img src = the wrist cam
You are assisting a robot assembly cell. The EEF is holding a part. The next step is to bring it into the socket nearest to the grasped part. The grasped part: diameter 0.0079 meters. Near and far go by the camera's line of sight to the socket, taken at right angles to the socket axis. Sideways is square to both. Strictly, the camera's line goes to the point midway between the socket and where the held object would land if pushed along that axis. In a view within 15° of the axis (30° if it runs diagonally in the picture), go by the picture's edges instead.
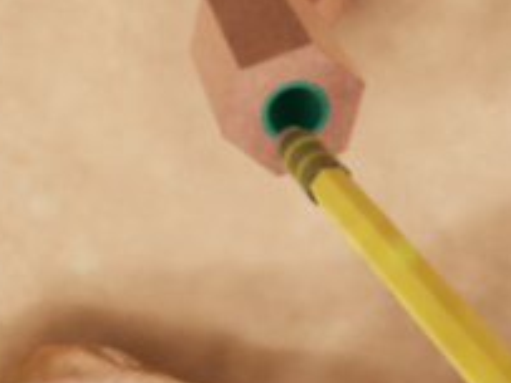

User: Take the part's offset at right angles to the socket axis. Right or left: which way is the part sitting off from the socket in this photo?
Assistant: left

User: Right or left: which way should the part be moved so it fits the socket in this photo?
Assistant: right

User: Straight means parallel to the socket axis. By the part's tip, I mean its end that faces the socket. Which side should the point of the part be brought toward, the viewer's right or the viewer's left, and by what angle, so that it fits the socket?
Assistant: The viewer's right, 8°

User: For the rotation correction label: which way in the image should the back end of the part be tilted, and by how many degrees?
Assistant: Left, 8°

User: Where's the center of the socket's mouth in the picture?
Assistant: (295, 112)

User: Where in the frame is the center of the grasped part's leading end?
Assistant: (290, 140)

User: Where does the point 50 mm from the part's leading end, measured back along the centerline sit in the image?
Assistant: (418, 287)

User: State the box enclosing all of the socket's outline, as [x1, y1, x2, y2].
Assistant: [267, 86, 322, 137]

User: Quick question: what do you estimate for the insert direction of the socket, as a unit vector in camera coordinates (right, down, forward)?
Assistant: [-0.23, -0.48, 0.85]

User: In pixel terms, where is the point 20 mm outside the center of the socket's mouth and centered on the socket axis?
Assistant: (323, 166)

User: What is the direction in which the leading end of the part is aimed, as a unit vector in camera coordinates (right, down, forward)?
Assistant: [-0.36, -0.43, 0.83]

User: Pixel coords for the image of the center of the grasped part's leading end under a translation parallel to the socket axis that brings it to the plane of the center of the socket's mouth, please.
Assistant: (277, 114)

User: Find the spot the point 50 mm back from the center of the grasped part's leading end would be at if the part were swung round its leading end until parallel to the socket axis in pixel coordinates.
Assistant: (372, 306)
